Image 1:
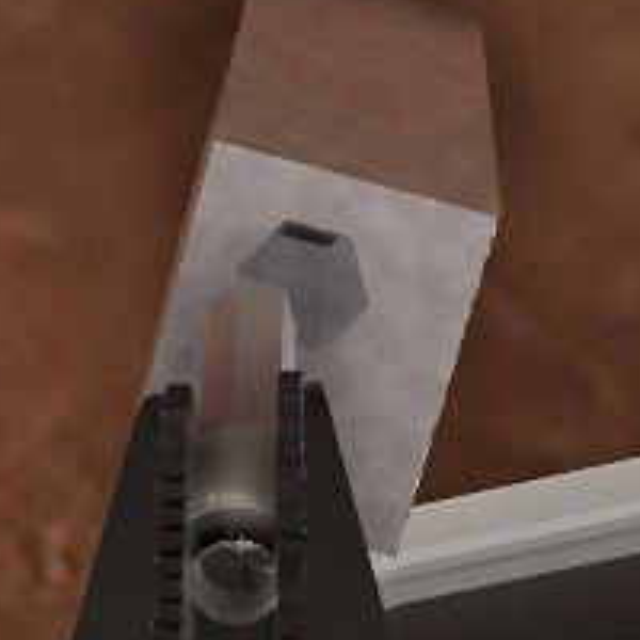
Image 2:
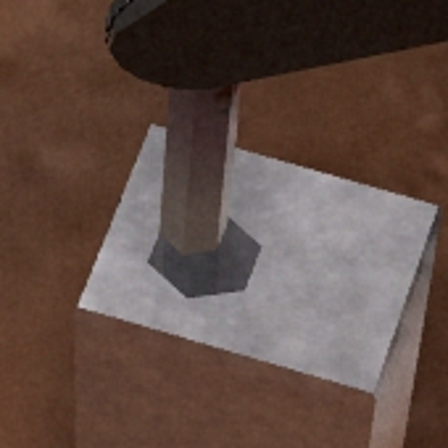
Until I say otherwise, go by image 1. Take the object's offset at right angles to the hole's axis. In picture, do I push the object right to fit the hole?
Yes

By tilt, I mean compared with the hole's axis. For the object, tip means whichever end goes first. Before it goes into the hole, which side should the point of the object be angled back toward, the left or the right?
It should be angled back toward the right.
